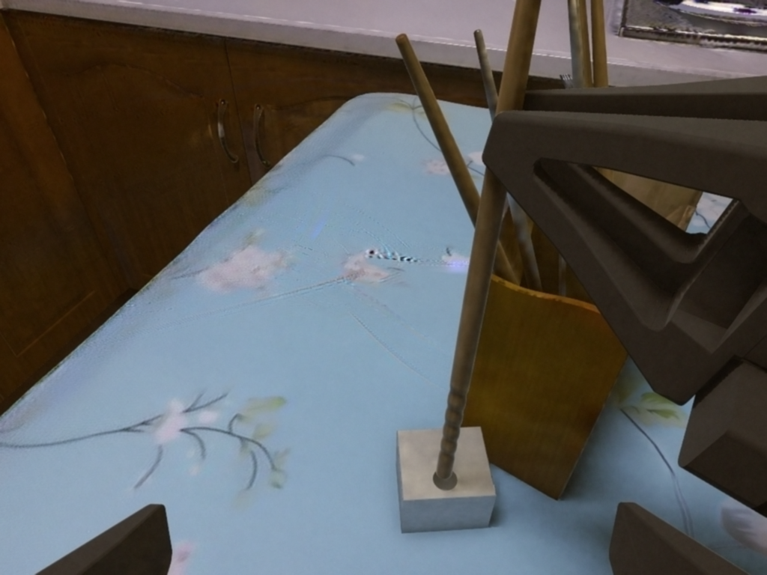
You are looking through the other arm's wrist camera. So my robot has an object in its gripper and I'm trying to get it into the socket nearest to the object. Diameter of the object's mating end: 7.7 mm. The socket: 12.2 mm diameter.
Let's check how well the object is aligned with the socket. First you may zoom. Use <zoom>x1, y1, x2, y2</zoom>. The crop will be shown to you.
<zoom>380, 420, 480, 520</zoom>
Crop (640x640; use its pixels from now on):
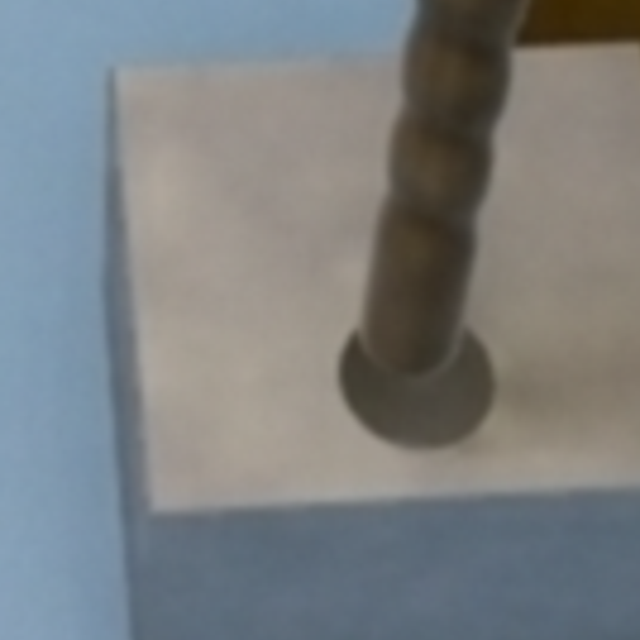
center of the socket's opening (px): (416, 376)
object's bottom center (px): (408, 335)
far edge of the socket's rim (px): (426, 307)
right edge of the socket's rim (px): (494, 392)
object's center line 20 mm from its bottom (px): (433, 191)
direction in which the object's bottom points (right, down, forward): [-0.02, 0.74, 0.67]
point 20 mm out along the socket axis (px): (436, 238)
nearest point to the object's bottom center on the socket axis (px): (428, 294)
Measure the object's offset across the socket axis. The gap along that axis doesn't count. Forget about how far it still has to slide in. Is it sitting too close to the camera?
Yes
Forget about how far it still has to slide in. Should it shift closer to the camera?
No
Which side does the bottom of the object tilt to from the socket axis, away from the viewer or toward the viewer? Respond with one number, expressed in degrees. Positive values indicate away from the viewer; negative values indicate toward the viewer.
0
